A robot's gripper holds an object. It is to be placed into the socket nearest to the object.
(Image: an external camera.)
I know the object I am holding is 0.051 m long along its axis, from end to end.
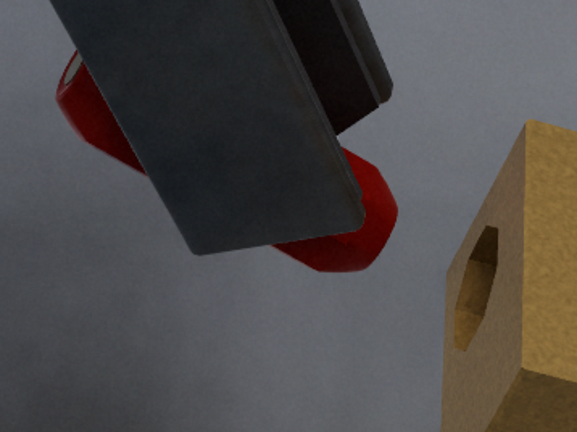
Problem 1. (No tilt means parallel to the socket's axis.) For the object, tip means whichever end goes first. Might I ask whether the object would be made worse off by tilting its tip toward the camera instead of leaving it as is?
No
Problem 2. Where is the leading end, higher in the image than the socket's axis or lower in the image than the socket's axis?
Higher
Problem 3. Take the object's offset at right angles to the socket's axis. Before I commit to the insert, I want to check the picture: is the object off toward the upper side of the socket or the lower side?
It's off toward the upper side in the picture.
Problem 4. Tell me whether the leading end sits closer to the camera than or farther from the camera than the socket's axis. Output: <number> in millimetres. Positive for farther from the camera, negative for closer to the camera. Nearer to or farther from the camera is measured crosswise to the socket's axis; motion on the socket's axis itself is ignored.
4.0
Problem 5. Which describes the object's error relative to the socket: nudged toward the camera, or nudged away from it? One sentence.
It's nudged away from the camera.
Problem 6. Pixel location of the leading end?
(378, 238)
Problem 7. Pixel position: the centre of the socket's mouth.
(475, 288)
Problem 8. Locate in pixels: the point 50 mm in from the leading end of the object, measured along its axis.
(77, 67)
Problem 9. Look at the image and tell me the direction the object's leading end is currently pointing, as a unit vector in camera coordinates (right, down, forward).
[0.82, 0.46, 0.33]
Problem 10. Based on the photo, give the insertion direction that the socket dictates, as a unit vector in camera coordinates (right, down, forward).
[0.94, 0.24, 0.25]
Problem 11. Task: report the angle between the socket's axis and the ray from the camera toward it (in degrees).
76 degrees
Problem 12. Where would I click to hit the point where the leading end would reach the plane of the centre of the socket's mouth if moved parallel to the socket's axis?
(475, 264)
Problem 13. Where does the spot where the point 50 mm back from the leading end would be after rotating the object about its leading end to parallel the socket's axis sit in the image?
(40, 148)
